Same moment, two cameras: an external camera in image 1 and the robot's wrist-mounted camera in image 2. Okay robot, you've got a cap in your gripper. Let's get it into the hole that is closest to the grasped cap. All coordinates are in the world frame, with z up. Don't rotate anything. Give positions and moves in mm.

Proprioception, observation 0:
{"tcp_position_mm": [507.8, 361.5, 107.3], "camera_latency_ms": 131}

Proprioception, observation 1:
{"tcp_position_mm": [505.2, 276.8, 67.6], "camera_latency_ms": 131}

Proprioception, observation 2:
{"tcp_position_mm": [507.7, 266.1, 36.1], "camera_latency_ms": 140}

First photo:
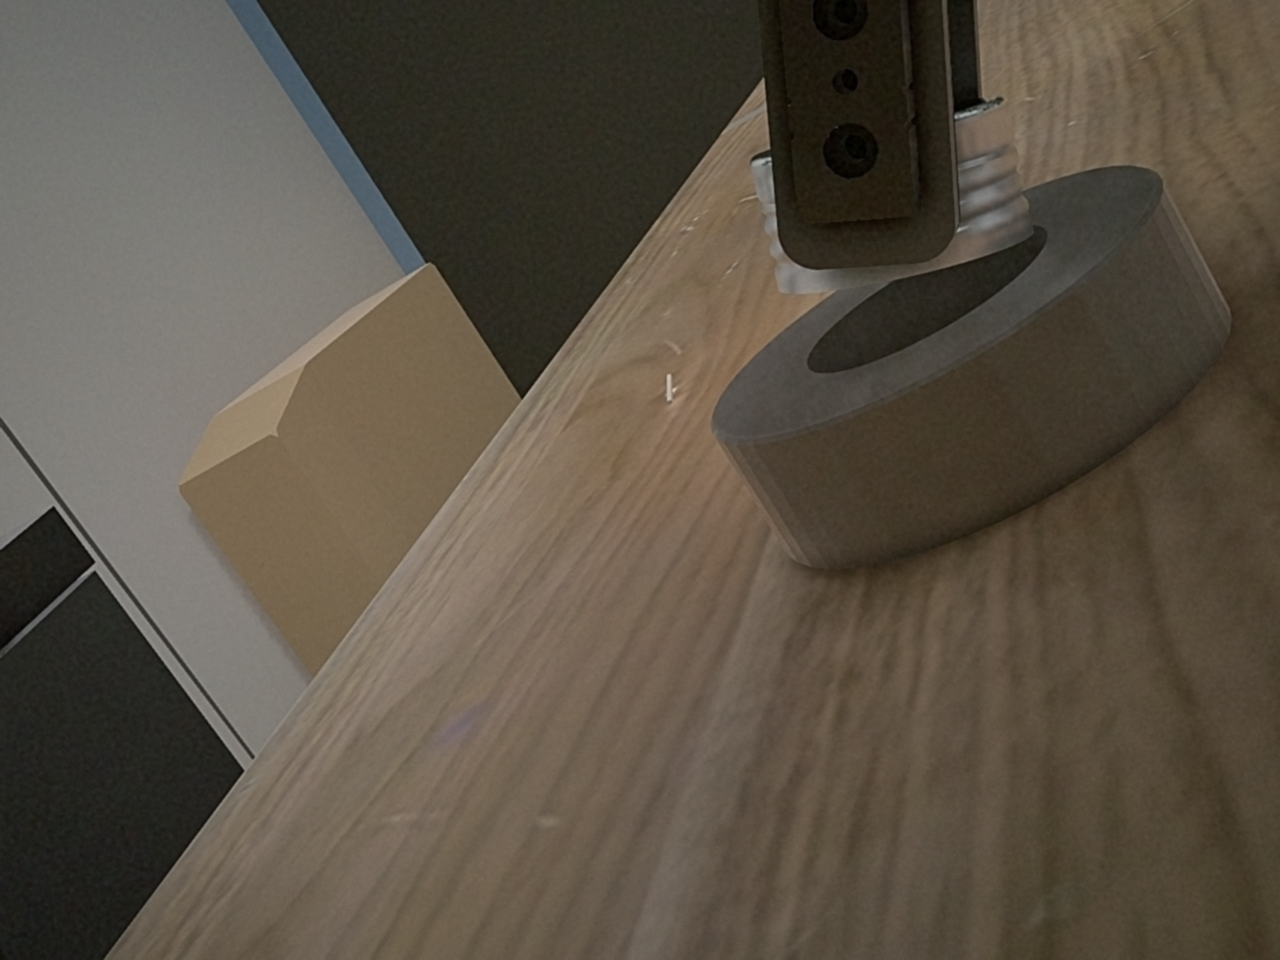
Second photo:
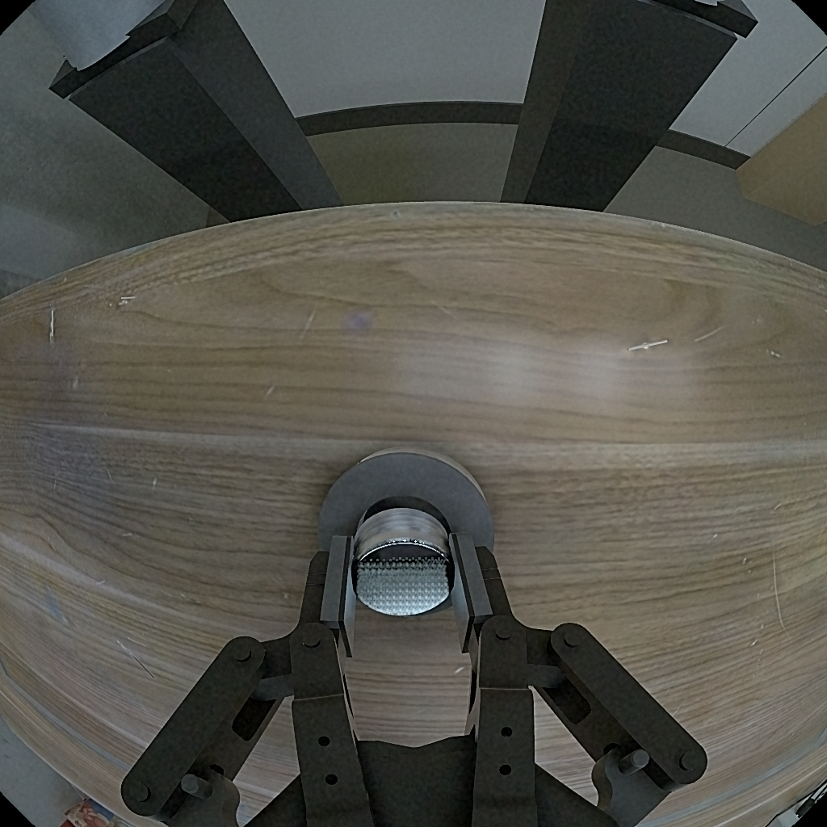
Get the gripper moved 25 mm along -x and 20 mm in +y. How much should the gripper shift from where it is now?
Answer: [-25.0, 20.0, 0.0]
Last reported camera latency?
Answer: 140 ms
